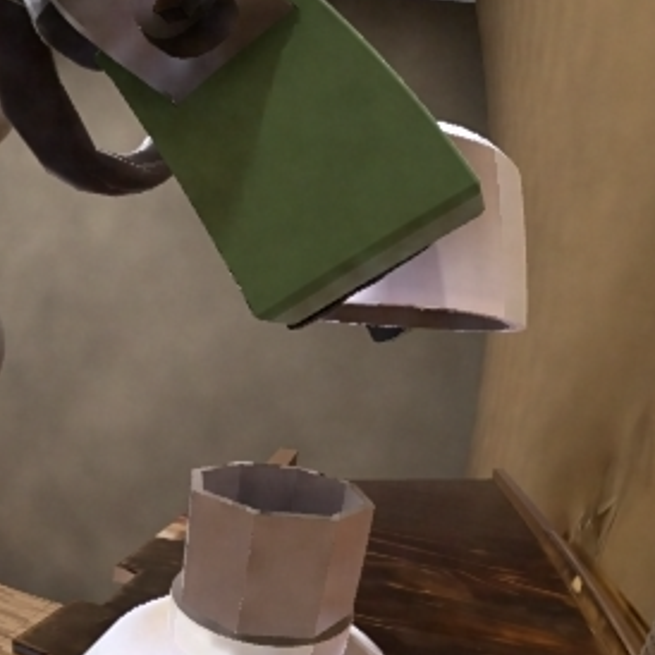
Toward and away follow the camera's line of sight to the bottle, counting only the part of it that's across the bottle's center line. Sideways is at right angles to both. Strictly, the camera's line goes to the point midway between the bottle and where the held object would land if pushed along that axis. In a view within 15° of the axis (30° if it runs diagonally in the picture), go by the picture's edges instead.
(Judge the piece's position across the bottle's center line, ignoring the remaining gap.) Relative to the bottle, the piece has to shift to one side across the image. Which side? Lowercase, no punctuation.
left
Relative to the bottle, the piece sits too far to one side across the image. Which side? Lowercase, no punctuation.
right
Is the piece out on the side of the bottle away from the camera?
No
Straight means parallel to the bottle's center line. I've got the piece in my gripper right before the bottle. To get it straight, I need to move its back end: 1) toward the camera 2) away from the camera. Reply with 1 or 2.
1
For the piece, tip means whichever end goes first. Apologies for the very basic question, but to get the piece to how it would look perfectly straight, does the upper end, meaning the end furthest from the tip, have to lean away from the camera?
No
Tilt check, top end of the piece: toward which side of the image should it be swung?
Right
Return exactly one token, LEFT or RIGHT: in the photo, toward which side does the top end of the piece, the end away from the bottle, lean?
LEFT
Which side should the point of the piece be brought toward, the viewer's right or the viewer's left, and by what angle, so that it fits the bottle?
The viewer's left, 3.7°
